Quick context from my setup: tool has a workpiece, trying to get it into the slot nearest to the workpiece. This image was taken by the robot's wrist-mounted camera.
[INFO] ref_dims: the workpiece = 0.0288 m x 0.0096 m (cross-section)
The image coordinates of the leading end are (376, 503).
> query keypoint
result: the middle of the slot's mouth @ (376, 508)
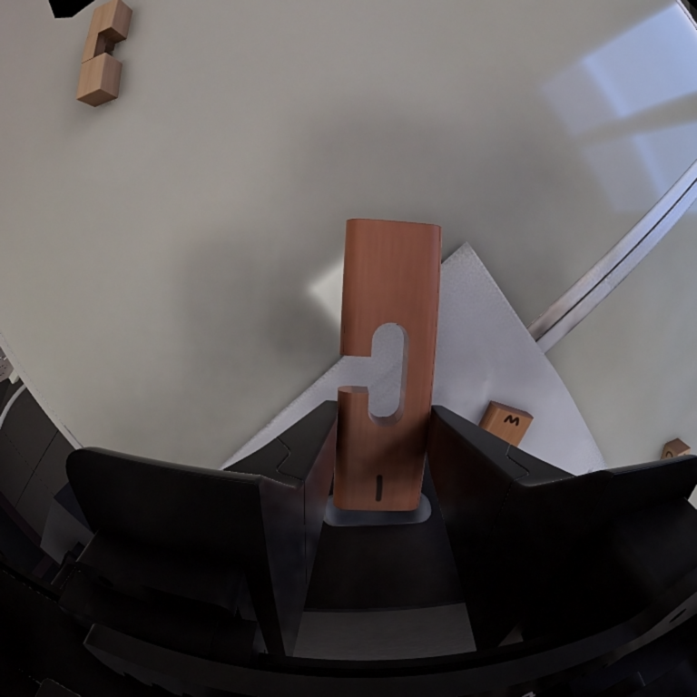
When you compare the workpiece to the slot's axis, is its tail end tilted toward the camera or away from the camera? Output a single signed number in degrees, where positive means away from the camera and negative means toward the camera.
11
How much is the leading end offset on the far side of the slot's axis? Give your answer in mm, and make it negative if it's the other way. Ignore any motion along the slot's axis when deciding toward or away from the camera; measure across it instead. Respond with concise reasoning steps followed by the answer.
Leading end at (376, 503), slot at (376, 508)
Gap along the axis ≈ 3.9 mm
Pushed straight in, it lands at (376, 511)
Its miss has a component of 3.1 px toward the camera
Scale that way ≈ 1.95 px/mm
Offset = 3.1 / 1.95 = 1.6 mm
Final answer: -1.6
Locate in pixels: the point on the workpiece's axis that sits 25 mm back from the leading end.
(382, 434)
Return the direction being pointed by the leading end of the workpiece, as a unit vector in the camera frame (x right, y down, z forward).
[-0.05, 0.99, 0.11]
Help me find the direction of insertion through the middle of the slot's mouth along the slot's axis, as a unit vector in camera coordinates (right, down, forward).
[0.03, 0.96, 0.29]
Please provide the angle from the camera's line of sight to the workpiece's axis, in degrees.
59
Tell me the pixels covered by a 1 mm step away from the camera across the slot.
1.9
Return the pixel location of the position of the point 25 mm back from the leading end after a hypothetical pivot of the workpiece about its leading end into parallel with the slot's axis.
(376, 441)
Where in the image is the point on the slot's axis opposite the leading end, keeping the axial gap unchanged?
(376, 500)
